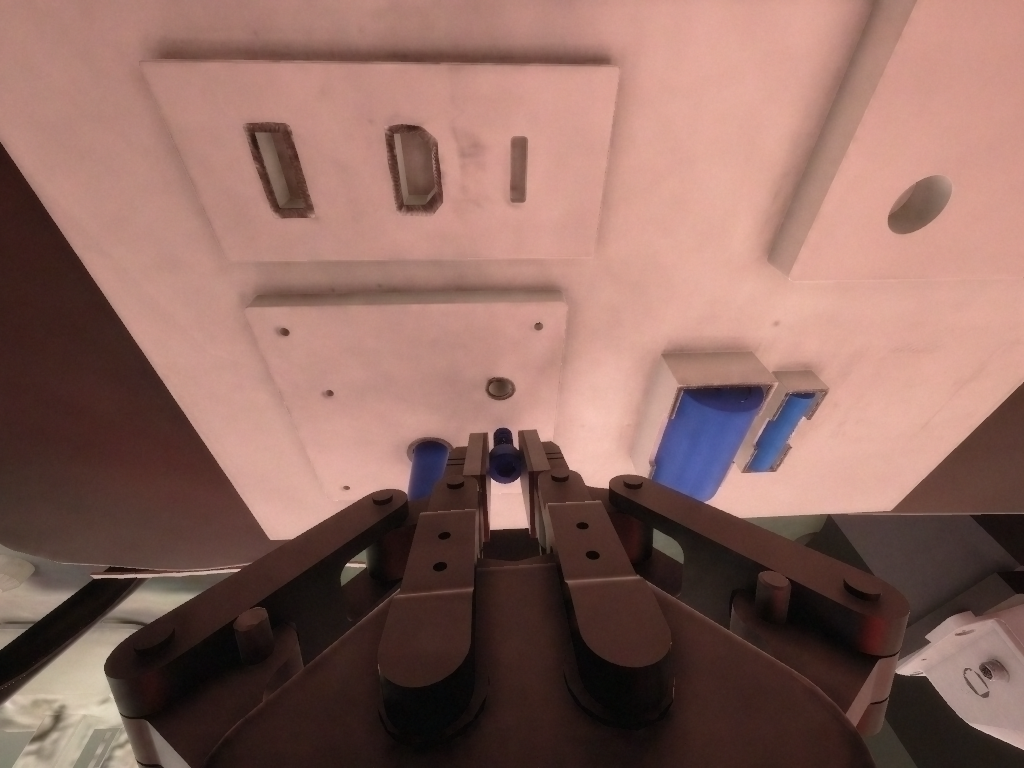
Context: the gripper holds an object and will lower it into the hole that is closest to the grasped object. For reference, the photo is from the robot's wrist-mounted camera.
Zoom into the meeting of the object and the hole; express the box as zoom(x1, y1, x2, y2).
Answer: zoom(410, 380, 570, 540)
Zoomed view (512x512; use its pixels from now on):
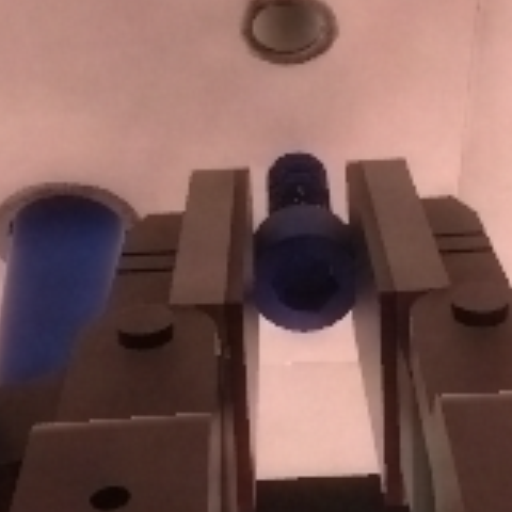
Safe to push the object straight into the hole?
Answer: No. Tilt the object's tail end 21 degrees to the far side, pivoting on its leading end. Move the object 20.3 mm to the near side. Then guide it straight in.
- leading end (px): [296, 178]
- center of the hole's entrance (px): [287, 28]
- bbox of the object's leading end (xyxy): [266, 150, 327, 206]
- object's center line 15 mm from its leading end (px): [300, 231]
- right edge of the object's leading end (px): [327, 176]
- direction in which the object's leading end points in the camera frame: [-0.05, -0.31, 0.95]
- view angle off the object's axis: 25 degrees
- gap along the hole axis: 6.9 mm
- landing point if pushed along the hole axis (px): [294, 141]
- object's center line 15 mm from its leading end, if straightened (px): [302, 267]
